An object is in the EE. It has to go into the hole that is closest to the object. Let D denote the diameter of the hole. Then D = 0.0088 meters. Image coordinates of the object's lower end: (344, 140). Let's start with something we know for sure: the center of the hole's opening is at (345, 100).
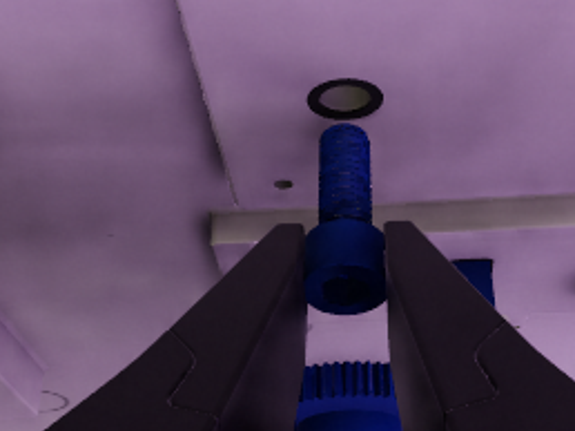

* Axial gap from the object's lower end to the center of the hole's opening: 9.9 mm
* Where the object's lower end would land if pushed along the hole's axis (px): (342, 88)

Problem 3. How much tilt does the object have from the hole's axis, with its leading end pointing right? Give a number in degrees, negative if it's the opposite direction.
+1.4

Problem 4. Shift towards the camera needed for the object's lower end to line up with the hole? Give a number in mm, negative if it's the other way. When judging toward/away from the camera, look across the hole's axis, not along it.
-3.5

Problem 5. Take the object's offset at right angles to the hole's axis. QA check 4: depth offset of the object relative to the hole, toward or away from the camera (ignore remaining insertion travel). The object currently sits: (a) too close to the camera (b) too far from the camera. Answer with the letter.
a

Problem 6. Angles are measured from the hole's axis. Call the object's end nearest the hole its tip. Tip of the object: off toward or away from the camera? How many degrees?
Away, 11.7°
